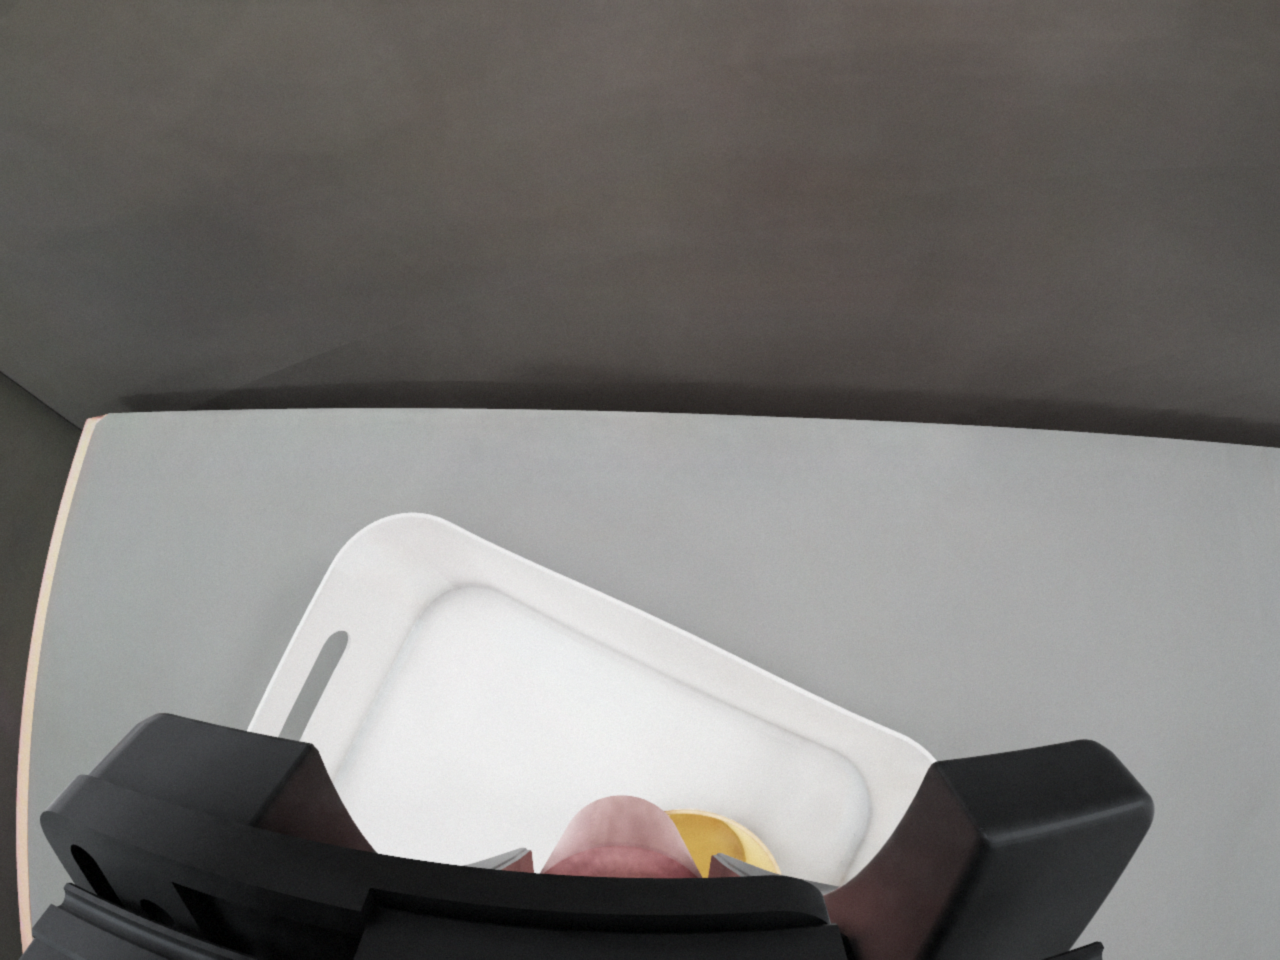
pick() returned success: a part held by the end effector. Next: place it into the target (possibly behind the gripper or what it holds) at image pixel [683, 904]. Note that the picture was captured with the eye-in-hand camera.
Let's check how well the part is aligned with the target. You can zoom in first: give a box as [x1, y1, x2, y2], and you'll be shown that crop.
[400, 490, 870, 960]
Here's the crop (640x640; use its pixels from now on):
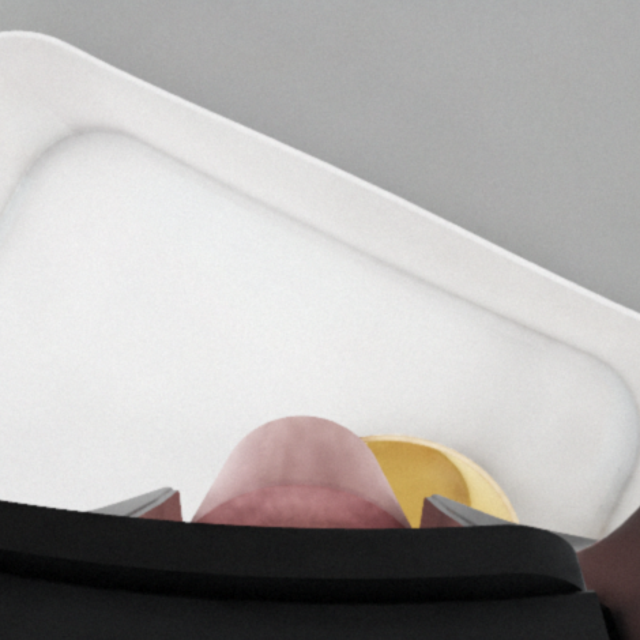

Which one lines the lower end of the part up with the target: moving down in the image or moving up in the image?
Down

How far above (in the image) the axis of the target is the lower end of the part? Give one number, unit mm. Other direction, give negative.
22.5

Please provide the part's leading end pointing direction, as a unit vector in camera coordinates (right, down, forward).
[-0.02, 0.37, 0.93]

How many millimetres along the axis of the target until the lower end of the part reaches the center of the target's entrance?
6.6 mm

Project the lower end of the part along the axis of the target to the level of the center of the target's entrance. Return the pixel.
[305, 488]

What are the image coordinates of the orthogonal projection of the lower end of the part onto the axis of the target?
[384, 571]

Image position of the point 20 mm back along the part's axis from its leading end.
[301, 508]

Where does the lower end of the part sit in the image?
[302, 493]

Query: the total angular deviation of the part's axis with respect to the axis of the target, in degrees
7.3
